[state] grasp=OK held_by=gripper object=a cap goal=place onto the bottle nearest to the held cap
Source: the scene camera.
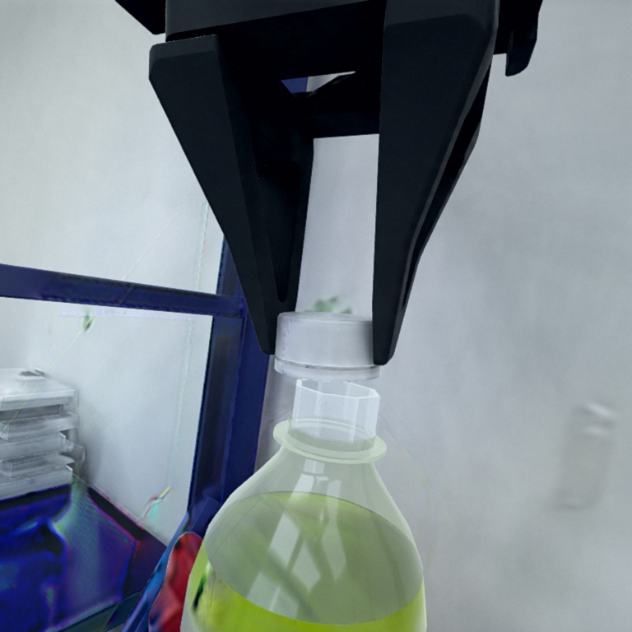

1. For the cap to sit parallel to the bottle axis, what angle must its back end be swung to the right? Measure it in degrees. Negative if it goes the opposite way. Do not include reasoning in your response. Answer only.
4
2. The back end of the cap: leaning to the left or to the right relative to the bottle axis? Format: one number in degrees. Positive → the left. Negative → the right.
4
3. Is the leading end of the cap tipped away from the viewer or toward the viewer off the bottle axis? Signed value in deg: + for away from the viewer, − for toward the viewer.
3
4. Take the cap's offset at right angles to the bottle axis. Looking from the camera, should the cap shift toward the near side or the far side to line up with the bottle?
Near side
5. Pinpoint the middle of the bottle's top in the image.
(336, 387)
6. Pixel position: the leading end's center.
(327, 369)
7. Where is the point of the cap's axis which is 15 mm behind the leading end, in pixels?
(330, 318)
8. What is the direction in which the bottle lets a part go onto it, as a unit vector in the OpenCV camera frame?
[-0.13, 0.99, 0.02]
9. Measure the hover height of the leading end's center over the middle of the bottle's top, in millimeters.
4 mm
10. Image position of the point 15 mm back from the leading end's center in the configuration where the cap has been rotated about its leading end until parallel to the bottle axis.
(334, 318)
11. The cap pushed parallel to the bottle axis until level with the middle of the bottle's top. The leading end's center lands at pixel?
(325, 383)
